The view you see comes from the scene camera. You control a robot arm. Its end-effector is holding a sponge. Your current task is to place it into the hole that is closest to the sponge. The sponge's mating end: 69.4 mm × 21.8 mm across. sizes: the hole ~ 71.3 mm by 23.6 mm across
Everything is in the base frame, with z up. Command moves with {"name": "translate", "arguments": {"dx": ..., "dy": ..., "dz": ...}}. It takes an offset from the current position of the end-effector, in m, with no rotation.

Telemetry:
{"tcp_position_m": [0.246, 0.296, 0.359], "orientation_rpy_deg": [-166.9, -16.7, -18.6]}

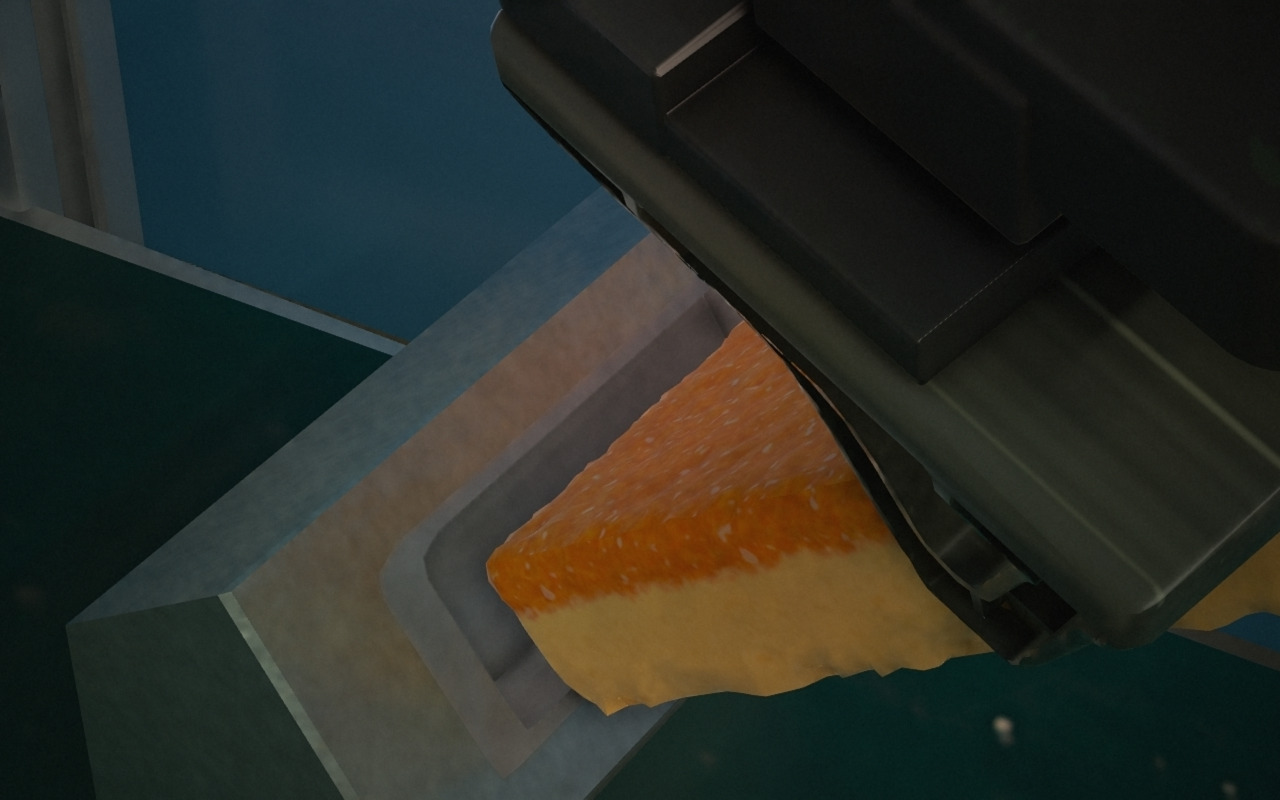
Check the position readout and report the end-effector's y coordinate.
0.296 m
